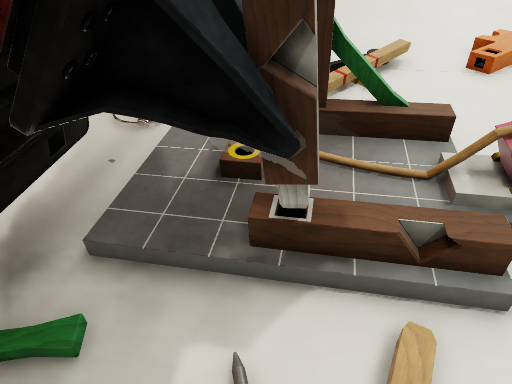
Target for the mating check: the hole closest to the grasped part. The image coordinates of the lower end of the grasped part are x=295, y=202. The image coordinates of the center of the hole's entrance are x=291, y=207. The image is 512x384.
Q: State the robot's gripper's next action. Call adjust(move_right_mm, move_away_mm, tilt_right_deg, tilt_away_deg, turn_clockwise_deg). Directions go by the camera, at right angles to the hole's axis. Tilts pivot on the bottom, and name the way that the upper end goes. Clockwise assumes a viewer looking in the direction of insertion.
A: adjust(-1.5, 3.5, 4, 0, 2)
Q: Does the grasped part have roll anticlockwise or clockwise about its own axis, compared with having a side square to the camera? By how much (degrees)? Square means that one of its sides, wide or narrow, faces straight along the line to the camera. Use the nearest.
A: 7° clockwise
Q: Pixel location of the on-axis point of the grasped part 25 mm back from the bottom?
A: x=291, y=151
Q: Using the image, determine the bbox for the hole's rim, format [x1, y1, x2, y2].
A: [274, 198, 308, 217]
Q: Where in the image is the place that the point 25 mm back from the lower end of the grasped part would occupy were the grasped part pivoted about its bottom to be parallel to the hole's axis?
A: x=297, y=151
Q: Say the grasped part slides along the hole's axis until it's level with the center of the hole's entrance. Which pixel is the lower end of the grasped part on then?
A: x=295, y=213
